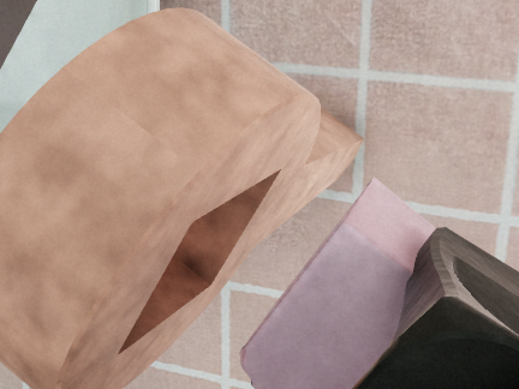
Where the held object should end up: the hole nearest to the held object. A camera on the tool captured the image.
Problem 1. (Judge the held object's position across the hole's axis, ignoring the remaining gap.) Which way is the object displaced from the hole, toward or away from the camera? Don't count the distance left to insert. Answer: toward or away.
toward
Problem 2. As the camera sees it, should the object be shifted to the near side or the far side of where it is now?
the far side
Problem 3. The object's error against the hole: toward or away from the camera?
Toward
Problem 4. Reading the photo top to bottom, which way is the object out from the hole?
Toward the top
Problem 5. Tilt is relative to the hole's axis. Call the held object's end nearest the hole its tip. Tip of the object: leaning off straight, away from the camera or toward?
Toward
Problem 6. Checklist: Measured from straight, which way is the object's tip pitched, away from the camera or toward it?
The tip is pitched 7° toward the camera.
